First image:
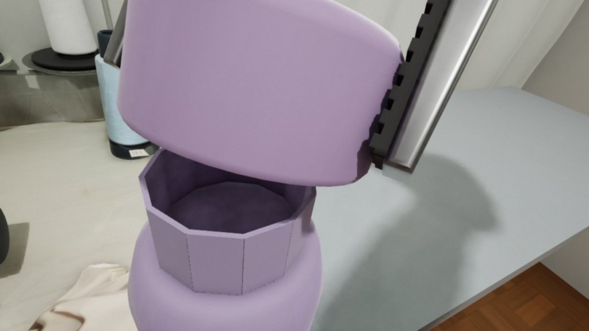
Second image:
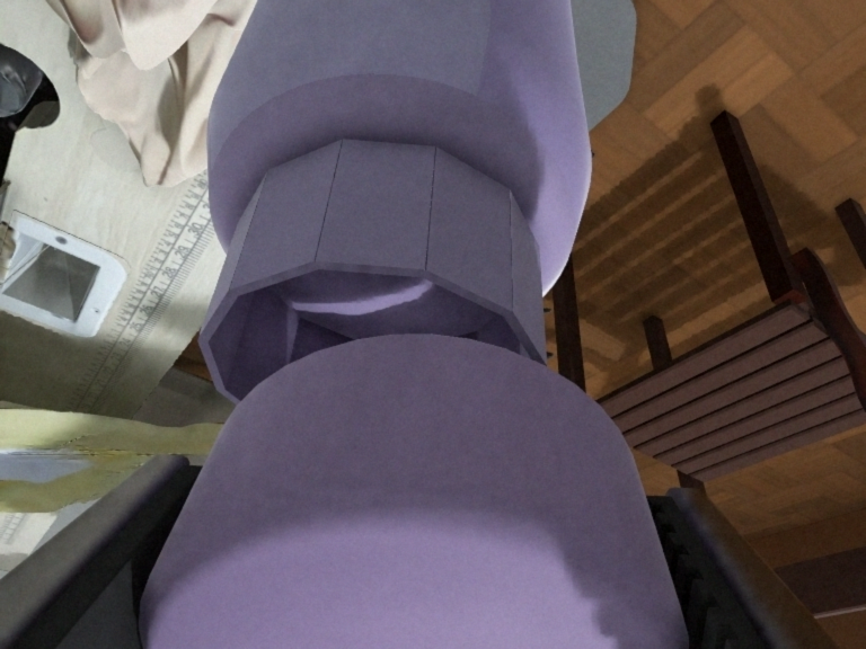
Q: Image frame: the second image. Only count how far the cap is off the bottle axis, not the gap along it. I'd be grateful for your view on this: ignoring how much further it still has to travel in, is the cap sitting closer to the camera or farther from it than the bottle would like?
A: farther
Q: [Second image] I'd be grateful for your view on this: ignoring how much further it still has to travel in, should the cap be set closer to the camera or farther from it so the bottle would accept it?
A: closer
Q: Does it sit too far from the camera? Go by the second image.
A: Yes.
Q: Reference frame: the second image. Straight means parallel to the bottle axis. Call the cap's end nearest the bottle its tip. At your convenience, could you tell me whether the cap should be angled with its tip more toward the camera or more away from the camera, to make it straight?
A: Toward
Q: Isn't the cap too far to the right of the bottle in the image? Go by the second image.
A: Yes
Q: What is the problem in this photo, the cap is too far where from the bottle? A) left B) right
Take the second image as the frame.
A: B
